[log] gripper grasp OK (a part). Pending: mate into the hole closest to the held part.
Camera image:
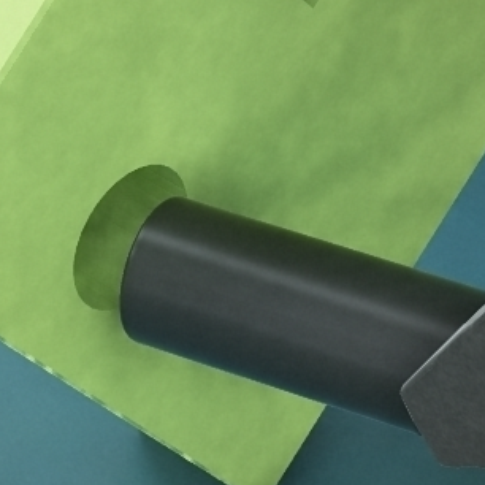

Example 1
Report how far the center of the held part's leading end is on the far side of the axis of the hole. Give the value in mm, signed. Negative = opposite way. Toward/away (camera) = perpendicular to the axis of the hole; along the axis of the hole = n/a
1
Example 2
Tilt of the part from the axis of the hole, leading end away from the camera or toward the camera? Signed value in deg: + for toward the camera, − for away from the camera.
10
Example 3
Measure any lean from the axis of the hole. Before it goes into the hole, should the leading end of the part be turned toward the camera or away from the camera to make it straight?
away
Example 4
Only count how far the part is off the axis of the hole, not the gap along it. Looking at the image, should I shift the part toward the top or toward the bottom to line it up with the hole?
Shift it toward the top of the image.
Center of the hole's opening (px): [130, 237]
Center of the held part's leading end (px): [154, 267]
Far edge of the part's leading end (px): [180, 286]
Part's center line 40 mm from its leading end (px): [403, 347]
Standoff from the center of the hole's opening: 5 mm
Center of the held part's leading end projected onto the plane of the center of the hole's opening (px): [128, 252]
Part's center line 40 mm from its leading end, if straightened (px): [360, 389]
